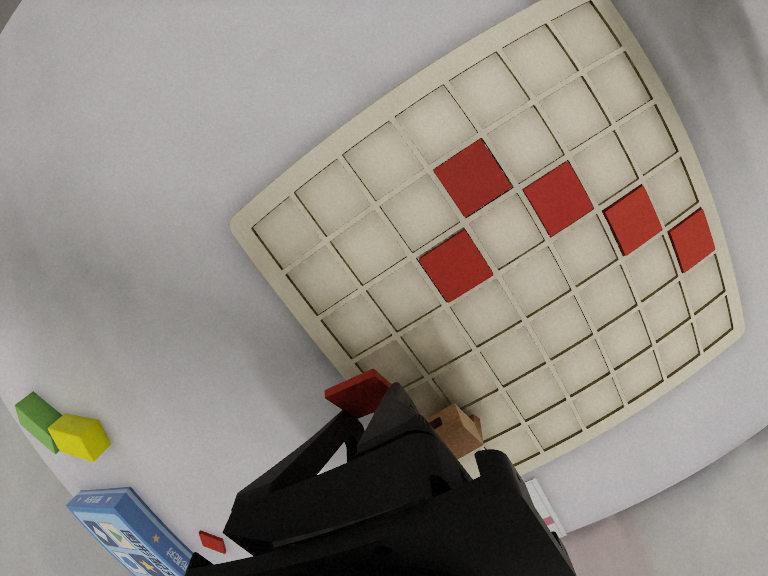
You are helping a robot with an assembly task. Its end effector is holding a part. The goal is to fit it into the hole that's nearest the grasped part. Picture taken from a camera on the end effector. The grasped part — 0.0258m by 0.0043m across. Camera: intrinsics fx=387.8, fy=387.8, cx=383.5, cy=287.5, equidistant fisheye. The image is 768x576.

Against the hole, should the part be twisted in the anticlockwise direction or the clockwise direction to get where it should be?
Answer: anticlockwise

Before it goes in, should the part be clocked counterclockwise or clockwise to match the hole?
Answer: counterclockwise

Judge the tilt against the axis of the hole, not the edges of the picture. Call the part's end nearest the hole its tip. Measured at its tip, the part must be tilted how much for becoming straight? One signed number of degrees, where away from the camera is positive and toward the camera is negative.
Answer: -9°

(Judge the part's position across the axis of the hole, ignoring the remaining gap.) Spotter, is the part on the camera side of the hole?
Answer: No

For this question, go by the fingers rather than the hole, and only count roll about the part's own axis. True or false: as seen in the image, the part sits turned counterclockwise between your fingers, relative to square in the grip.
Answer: False

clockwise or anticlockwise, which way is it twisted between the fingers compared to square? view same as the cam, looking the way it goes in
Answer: clockwise
